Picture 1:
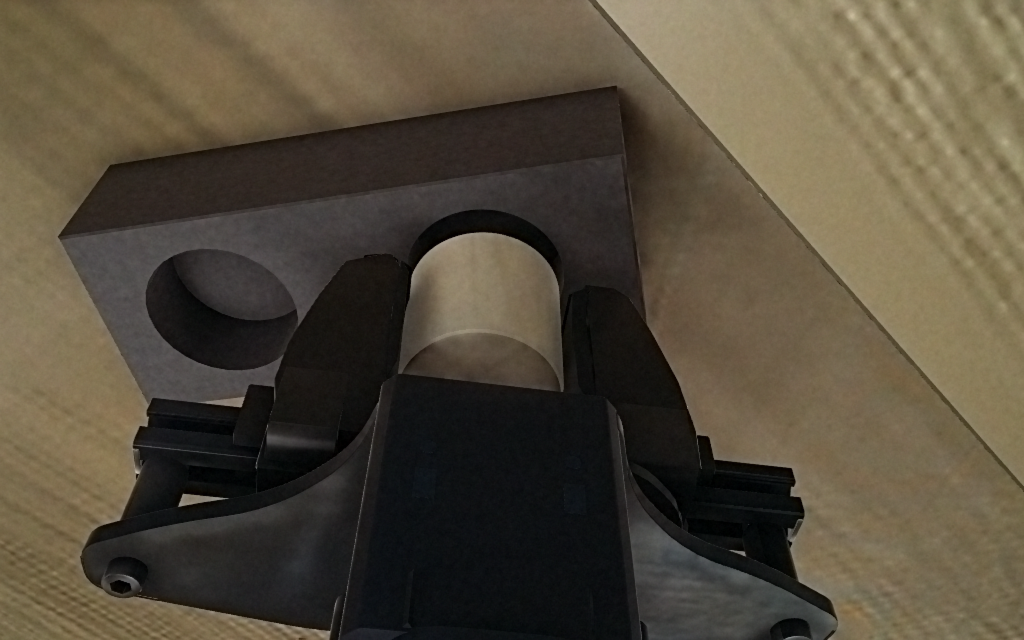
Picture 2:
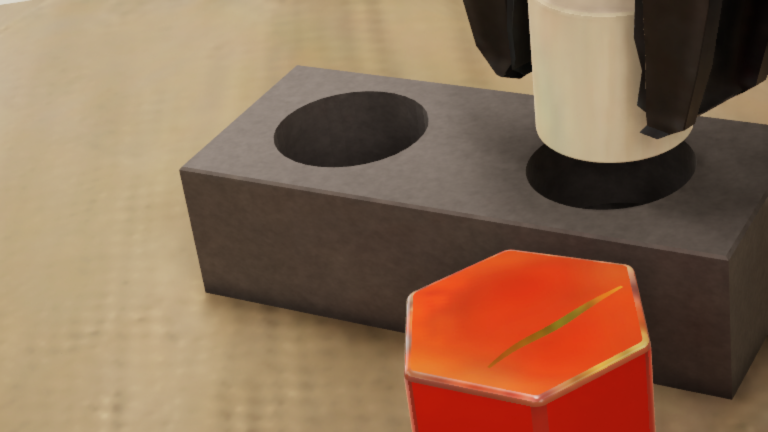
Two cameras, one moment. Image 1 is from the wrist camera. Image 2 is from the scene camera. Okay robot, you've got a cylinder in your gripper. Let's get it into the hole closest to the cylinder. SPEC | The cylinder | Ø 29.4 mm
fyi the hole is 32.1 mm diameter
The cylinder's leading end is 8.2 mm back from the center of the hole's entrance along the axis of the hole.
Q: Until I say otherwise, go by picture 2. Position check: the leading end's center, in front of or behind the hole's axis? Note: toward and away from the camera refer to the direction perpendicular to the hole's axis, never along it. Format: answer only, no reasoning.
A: behind
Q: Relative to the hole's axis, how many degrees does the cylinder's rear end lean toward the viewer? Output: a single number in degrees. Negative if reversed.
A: 1
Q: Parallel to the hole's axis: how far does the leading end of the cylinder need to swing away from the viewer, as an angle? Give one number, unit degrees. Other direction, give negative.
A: -1
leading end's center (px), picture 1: (484, 294)
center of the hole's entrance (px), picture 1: (484, 277)
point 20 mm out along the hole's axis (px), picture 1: (478, 338)
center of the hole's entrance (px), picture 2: (610, 165)
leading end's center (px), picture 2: (614, 123)
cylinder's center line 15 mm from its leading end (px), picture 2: (611, 52)
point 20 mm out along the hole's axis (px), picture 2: (604, 70)
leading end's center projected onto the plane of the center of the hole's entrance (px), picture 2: (616, 161)
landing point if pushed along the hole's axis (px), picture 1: (486, 270)
